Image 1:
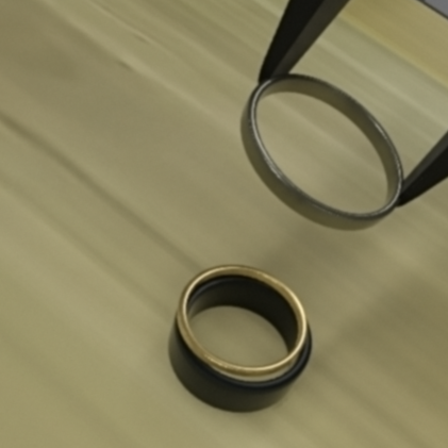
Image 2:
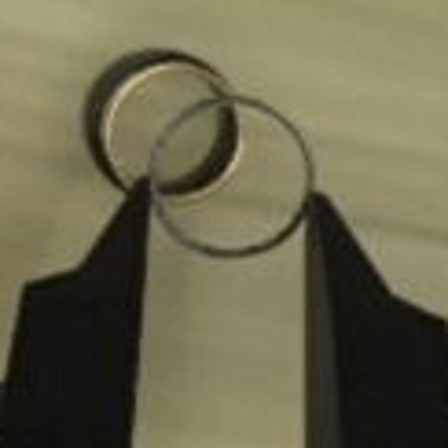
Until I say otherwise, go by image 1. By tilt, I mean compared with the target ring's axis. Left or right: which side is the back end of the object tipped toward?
Right
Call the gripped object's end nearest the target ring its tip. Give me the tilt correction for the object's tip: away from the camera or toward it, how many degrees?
Toward the camera, 7°
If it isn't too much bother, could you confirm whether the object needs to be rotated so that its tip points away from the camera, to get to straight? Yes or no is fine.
No
